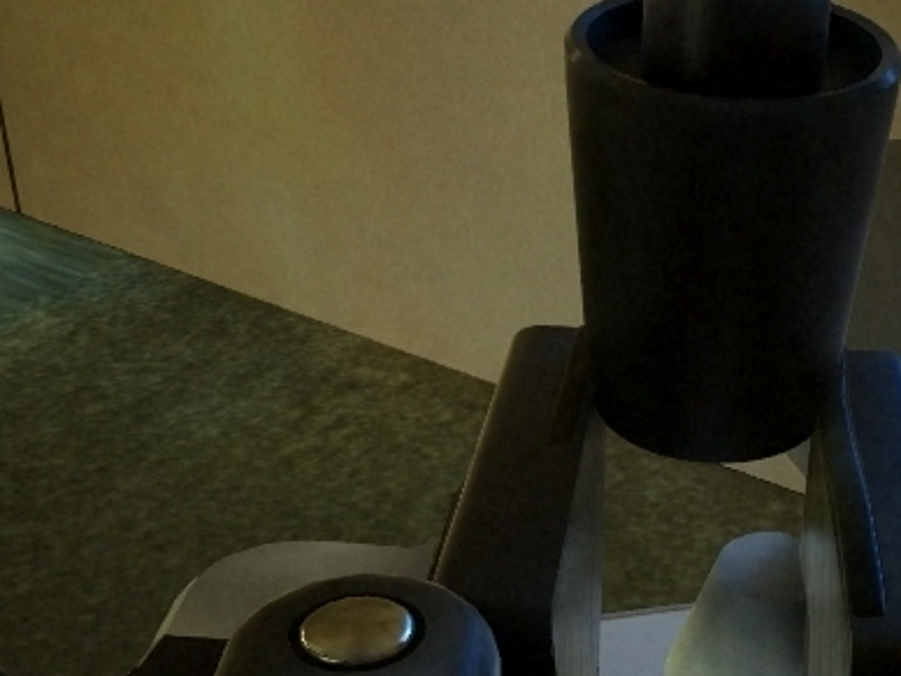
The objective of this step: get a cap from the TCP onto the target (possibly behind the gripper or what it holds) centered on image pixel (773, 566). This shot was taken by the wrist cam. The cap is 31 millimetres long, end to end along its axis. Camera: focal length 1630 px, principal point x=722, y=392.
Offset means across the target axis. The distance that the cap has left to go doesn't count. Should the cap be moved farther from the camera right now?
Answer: Yes
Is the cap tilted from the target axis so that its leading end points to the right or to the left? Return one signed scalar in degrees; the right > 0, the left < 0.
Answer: 0
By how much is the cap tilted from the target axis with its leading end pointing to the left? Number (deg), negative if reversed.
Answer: 0
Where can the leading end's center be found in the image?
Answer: x=709, y=397
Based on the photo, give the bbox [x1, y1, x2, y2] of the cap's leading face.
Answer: [588, 335, 831, 466]
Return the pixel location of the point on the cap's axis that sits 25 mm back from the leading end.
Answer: x=736, y=17
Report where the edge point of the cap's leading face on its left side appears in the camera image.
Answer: x=588, y=386
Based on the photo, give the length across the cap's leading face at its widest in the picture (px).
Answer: 243 px
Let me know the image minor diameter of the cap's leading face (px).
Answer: 130 px
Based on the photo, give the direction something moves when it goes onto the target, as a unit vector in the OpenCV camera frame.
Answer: [-0.06, 0.85, 0.53]
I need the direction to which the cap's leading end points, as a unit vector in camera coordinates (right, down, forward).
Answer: [-0.06, 0.84, 0.53]
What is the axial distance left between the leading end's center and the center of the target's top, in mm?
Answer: 15 mm
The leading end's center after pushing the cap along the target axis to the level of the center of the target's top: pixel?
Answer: x=697, y=582
